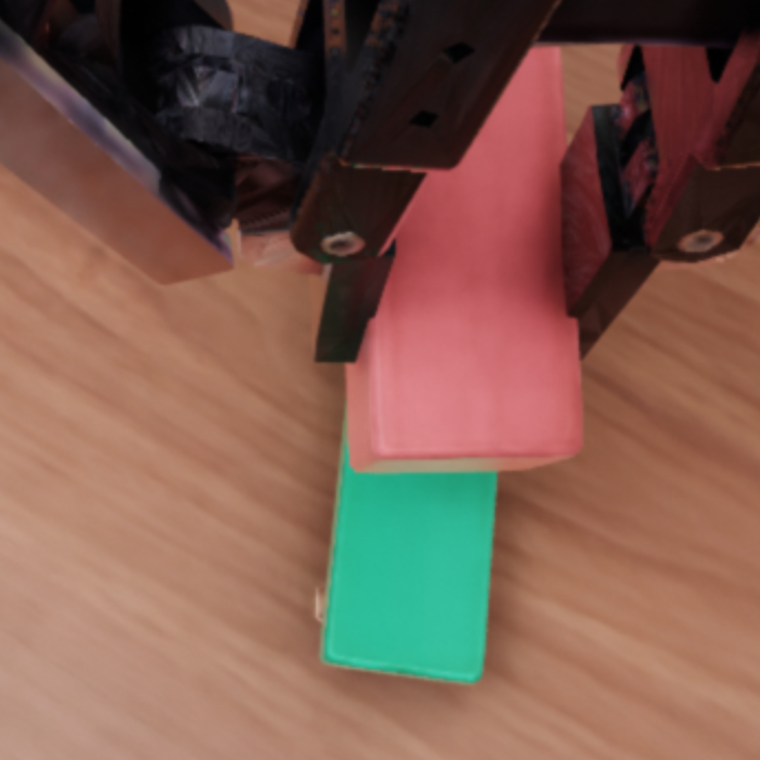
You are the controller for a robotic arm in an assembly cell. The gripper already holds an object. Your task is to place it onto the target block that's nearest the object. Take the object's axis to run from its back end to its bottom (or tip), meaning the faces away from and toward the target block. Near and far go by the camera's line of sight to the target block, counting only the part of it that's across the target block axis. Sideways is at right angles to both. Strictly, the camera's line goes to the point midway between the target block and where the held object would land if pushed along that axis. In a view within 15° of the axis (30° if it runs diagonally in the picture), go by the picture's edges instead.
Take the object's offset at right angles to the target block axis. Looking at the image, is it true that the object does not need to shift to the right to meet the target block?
No

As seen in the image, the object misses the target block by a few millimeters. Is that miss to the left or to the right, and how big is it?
To the left, 9.1 mm

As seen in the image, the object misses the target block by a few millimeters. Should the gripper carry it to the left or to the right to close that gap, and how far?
To the right, 9.1 mm

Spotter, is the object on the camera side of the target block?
No

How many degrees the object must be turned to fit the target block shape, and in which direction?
8° clockwise

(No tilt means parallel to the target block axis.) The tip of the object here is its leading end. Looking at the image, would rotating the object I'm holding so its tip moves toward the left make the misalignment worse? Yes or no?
Yes

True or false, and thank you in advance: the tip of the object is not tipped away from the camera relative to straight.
False

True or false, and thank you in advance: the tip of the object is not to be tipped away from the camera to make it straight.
True
